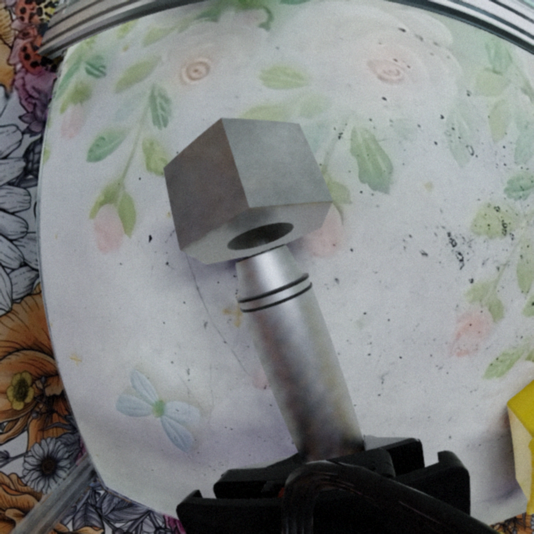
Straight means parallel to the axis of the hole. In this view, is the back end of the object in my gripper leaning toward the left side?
No

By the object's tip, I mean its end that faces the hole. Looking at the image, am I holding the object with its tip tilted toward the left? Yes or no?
Yes

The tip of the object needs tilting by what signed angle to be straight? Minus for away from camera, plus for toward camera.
-11.5°

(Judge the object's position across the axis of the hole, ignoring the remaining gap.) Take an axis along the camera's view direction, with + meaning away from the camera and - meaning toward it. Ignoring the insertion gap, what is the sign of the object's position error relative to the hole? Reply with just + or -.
-

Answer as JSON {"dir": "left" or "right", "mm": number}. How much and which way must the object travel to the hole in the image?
{"dir": "right", "mm": 2.5}
